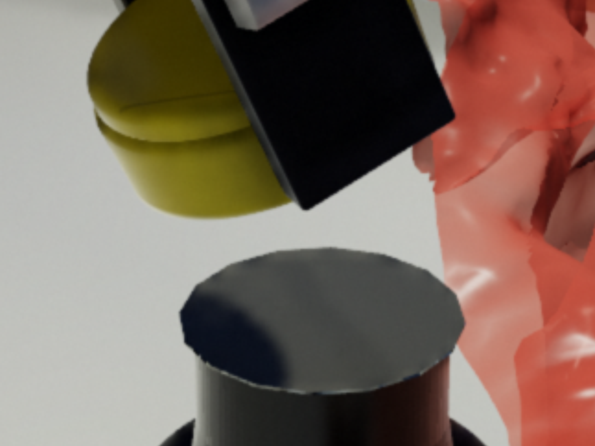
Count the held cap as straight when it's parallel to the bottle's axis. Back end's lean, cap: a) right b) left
b
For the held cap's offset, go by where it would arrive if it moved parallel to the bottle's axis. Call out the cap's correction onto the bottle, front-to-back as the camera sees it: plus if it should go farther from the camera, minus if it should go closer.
+2 mm
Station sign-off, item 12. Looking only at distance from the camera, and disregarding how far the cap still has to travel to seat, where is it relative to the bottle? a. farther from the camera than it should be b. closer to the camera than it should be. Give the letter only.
b
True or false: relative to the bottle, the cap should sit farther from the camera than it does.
True
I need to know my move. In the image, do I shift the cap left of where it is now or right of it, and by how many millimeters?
Right of it, 5 mm
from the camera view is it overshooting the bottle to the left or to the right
to the left
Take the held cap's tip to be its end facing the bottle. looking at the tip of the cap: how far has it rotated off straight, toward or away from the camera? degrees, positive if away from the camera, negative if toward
+3°
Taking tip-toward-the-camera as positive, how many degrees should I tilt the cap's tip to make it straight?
3 degrees
